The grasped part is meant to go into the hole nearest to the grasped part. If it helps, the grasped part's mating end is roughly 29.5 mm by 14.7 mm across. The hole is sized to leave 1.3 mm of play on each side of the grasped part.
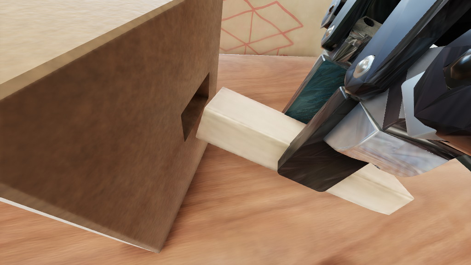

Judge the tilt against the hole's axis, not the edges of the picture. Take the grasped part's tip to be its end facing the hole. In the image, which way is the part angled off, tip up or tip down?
Tip up
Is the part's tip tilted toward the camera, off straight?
Yes.
